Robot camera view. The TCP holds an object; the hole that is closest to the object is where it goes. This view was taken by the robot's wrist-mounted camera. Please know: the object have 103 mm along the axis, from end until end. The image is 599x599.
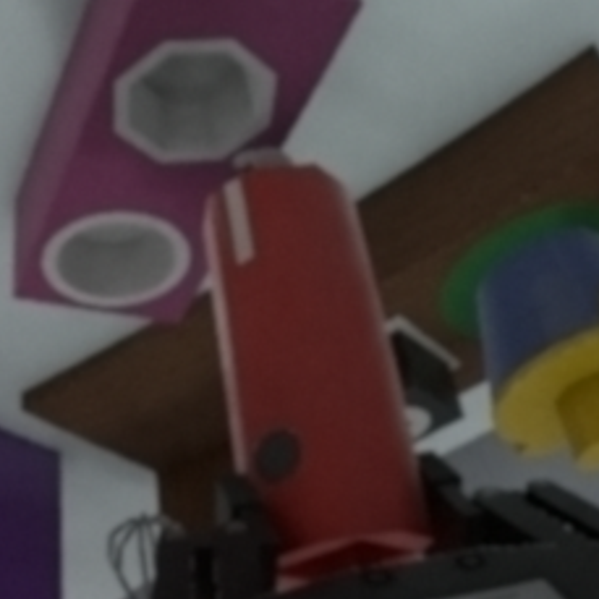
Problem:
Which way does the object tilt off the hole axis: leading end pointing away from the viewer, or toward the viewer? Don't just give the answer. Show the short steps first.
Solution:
Leading end at (265, 160)
50 mm back along its center line: (301, 334)
If it were straight, that would be at (301, 323)
The difference has a component of 12.2 px away from the viewer
At about 2.51 px/mm, that's 12.2 / 2.51 = 4.9 mm
Its tail end leans asin(4.9 / 50) = 6° that way, so its leading end points toward the viewer
=> toward
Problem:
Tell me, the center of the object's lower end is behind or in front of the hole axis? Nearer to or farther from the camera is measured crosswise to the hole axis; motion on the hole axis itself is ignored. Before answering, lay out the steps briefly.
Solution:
Leading end at (265, 160), hole at (194, 103)
Gap along the axis ≈ 21.2 mm
Pushed straight in, it lands at (252, 104)
Its miss has a component of 12.6 px away from the viewer
Scale that way ≈ 2.78 px/mm
Offset = 12.6 / 2.78 = 4.5 mm
=> behind
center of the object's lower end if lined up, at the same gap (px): (204, 160)
